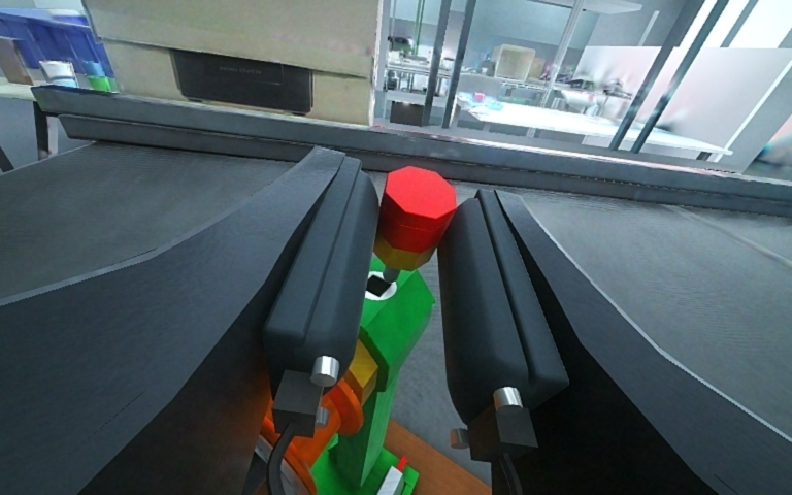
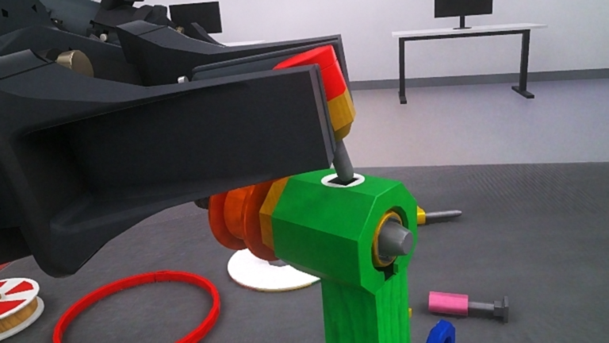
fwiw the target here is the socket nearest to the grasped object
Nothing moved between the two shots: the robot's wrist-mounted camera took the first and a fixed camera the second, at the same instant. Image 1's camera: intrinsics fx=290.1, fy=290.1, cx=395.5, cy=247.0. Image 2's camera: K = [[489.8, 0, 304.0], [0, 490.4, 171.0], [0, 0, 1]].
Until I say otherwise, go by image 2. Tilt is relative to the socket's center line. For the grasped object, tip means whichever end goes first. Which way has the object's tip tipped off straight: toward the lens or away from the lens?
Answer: Away from the lens, by 3°.
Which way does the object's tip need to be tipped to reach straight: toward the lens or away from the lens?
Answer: Toward the lens, by 3°.
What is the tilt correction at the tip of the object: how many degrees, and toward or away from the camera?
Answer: 3° toward the camera
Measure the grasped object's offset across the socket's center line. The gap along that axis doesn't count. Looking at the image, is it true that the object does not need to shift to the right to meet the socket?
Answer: Yes
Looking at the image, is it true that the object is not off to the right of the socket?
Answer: No
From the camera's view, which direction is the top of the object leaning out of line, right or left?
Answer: Left
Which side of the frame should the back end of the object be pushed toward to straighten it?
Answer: Right
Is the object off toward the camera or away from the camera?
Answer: toward the camera
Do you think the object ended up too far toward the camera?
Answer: Yes
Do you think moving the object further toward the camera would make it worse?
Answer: Yes
